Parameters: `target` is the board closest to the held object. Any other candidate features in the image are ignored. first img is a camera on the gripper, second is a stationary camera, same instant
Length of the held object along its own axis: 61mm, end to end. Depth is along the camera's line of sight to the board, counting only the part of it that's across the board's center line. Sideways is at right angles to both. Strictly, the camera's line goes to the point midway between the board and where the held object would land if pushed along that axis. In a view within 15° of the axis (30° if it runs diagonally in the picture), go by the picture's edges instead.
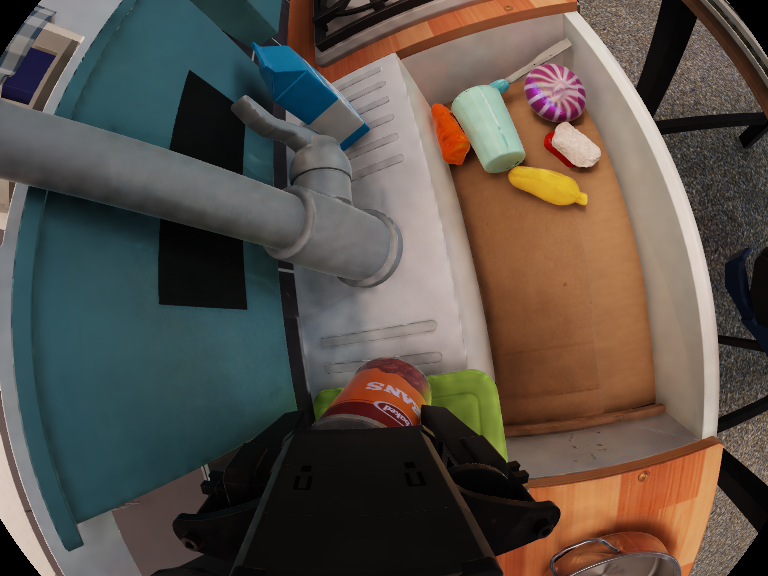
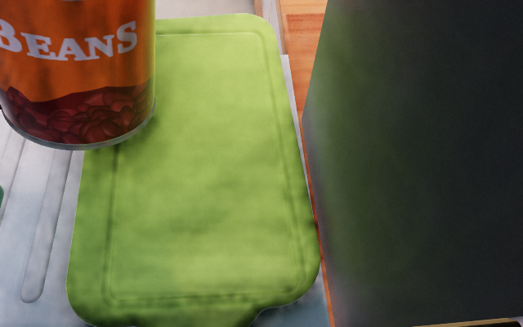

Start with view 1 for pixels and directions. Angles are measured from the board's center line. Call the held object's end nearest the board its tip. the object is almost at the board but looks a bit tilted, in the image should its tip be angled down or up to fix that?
its tip should be angled down.
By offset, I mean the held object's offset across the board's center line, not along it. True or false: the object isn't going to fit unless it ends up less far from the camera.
False
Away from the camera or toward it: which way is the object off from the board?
toward
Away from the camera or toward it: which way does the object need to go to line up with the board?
away
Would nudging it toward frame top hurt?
Yes
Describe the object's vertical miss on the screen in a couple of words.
Too far up
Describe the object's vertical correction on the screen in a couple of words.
Move it down
